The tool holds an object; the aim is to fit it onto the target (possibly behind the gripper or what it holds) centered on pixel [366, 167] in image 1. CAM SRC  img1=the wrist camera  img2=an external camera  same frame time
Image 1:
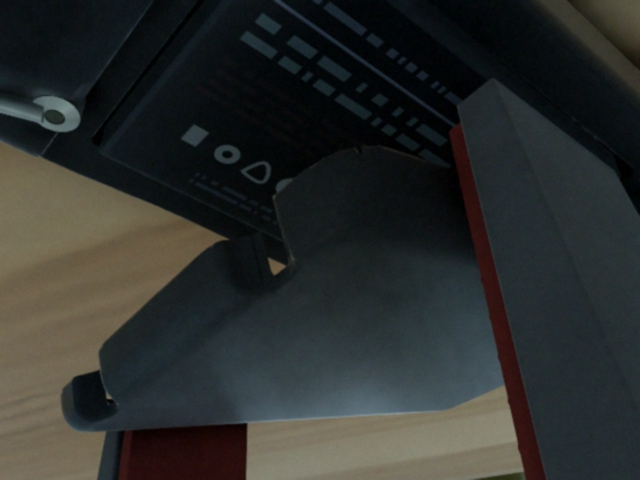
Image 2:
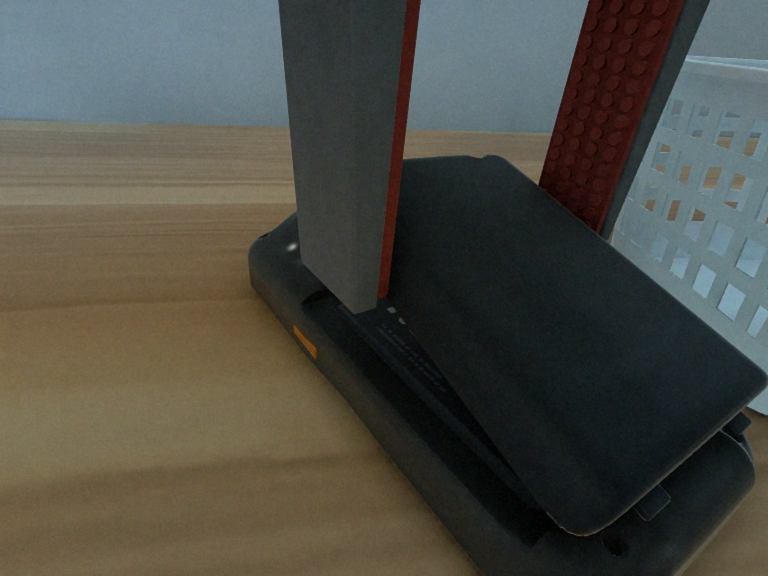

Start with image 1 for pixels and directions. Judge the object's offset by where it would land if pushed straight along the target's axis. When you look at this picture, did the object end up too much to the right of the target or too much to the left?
right
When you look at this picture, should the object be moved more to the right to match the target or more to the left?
left
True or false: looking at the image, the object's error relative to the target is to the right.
True
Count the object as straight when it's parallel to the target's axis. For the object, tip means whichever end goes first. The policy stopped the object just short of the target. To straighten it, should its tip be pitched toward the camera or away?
Its tip should be pitched away from the camera.
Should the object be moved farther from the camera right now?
No
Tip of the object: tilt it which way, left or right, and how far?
13.3° to the right
